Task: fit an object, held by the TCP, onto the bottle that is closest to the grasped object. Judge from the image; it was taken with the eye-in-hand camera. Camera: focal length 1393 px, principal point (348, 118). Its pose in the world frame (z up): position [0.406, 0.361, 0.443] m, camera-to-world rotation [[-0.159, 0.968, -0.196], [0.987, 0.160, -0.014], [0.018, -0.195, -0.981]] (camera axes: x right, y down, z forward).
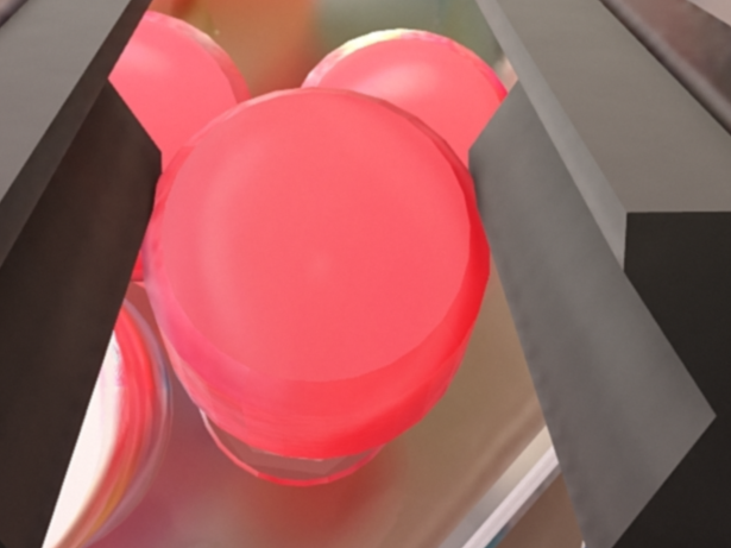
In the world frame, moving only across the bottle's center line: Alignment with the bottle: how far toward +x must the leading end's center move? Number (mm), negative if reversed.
6.0
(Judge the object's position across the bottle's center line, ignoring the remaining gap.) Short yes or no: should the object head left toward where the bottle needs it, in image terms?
Yes
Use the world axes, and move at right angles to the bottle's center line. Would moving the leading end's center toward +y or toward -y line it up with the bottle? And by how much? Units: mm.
-y, 1.3 mm
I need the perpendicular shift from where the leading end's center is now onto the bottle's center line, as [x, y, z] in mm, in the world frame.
[6.0, -1.3, 0.0]
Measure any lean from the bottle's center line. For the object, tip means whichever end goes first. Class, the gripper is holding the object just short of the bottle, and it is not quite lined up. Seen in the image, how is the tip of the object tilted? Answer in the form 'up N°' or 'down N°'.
down 14.1°
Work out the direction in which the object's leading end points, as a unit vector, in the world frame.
[0.24, 0.04, -0.97]
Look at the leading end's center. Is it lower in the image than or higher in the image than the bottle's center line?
Higher
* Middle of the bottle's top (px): (298, 372)
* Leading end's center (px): (316, 304)
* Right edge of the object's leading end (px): (471, 304)
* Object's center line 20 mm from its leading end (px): (316, 227)
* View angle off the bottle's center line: 1.4°
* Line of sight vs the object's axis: 17.8°
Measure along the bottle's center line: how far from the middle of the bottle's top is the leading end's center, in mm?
Can't tell exactly when looking along the axis: about 20 to 38 mm. A look from the side would help.
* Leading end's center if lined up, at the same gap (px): (292, 366)
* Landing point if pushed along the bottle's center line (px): (317, 322)
